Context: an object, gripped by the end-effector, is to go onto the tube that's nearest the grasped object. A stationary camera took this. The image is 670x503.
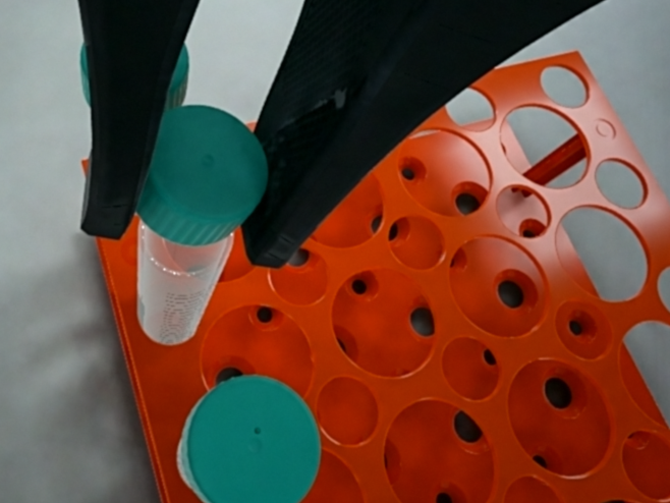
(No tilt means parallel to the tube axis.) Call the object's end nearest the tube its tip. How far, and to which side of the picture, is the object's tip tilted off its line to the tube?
11.5° to the left
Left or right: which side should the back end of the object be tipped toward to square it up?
Left
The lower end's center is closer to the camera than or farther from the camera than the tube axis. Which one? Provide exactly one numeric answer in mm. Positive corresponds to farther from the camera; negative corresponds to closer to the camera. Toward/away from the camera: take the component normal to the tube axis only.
6.1
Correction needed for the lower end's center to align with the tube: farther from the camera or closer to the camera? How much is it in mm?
6.1 mm closer
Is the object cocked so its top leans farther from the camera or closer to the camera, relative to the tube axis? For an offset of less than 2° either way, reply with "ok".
Farther
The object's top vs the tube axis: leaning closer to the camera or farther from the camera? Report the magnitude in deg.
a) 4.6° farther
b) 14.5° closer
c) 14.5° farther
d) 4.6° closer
a
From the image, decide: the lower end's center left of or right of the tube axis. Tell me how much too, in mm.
1.2 mm left
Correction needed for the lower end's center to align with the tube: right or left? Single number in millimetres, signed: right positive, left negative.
1.2
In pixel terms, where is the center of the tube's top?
[186, 232]
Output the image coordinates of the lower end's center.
[188, 187]
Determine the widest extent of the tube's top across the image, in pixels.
96
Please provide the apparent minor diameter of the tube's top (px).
90
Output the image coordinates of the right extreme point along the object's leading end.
[246, 206]
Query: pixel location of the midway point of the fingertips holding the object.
[181, 221]
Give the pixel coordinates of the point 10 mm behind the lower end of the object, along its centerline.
[207, 161]
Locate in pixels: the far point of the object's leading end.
[199, 135]
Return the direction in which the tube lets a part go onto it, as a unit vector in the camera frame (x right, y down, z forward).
[-0.13, 0.40, 0.91]
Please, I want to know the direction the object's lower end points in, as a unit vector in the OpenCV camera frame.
[-0.33, 0.41, 0.85]
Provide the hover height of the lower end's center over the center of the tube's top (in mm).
5.2
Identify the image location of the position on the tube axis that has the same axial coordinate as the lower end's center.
[188, 221]
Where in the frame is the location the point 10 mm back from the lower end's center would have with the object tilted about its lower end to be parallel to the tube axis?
[193, 162]
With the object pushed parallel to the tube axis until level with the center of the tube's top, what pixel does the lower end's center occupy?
[186, 198]
